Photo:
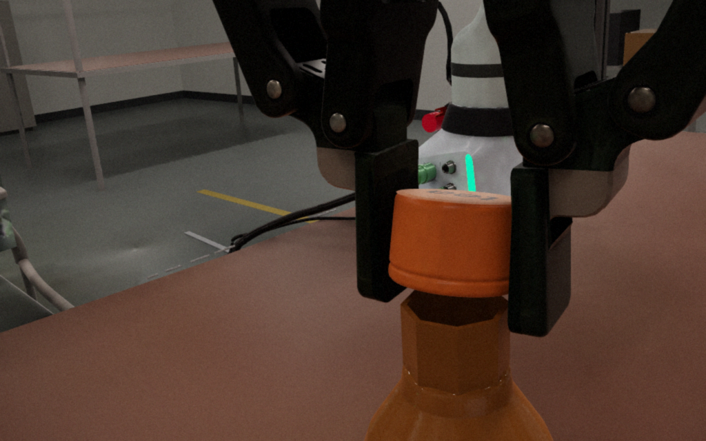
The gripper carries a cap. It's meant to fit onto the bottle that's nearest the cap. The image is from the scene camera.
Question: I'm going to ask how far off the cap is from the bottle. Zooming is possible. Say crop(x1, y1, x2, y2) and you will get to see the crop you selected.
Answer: crop(360, 160, 610, 410)
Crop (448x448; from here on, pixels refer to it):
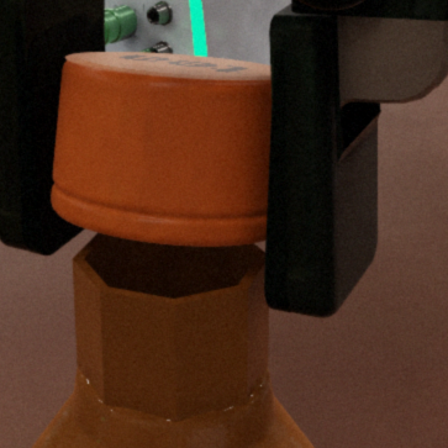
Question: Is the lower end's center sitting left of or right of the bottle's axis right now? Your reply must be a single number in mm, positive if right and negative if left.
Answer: -0.4
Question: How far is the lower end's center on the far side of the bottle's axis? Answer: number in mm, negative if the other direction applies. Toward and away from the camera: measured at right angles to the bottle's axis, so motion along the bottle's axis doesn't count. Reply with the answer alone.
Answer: 2.6
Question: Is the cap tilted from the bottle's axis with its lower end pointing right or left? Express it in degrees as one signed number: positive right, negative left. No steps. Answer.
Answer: -5.5
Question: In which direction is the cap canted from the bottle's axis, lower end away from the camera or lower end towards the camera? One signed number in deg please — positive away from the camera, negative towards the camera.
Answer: -11.3
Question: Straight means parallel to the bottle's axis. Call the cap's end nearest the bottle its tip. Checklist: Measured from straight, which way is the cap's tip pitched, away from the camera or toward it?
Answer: The tip is pitched 11.3° toward the camera.
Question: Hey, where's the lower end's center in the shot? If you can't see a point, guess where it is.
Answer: [166, 218]
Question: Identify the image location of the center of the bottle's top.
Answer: [169, 257]
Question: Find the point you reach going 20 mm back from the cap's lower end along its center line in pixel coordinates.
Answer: [178, 70]
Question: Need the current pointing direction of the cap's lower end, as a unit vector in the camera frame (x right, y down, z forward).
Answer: [-0.06, 0.99, 0.15]
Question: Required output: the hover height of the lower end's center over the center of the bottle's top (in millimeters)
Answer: 4.5 mm
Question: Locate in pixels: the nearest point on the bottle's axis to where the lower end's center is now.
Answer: [169, 226]
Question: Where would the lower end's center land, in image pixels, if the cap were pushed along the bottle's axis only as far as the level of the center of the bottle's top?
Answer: [166, 248]
